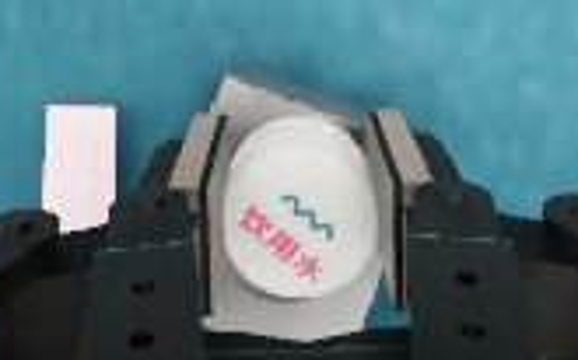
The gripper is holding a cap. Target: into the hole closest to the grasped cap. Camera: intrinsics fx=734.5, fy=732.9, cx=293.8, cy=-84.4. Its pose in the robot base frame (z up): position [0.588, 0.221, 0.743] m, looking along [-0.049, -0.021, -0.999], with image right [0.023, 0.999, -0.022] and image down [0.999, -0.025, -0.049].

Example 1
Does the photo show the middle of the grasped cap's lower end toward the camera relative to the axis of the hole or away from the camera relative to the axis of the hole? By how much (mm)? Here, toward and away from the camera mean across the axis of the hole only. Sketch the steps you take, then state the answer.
Leading end at (298, 186), hole at (281, 227)
Gap along the axis ≈ 4.3 mm
Pushed straight in, it lands at (299, 180)
Its miss has a component of 48.7 px toward the camera
Scale that way ≈ 4.65 px/mm
Offset = 48.7 / 4.65 = 10.5 mm
Final answer: toward, 10.5 mm
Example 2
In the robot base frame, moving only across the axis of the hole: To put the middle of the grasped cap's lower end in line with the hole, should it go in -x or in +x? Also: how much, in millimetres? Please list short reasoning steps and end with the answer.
Move right ≈ -3.0 mm, along [0.10, 0.99, 0.00]
Move away from the camera ≈ 10.5 mm, along [0.99, -0.10, 0.00]
x: -3.0 × 0.1 + 10.5 × 0.99 = 10.1 mm
Final answer: +x, 10.1 mm
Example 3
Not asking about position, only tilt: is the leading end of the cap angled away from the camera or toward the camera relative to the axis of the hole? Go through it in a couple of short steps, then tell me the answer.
If it were straight, the cap would be seen about 18° from end-on
It's seen about 25° from end-on
Its back end leans 25 - 18 = 7° away from the camera, so its leading end points toward the camera
Final answer: toward
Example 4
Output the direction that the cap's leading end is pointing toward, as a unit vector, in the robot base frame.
[-0.13, -0.02, -0.99]
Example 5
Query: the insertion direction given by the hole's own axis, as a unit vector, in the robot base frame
[0.00, 0.00, -1.00]
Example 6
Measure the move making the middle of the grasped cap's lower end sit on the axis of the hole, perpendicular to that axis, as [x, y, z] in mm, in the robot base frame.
[10.1, -4.0, 0.0]
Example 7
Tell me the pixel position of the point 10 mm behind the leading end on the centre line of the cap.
(299, 209)
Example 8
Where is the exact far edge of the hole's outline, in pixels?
(275, 303)
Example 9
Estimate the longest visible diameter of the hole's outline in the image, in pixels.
151 px
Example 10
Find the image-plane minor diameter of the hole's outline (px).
147 px
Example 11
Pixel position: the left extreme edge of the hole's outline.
(208, 221)
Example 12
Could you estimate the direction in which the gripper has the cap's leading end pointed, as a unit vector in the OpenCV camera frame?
[-0.01, -0.08, 1.00]
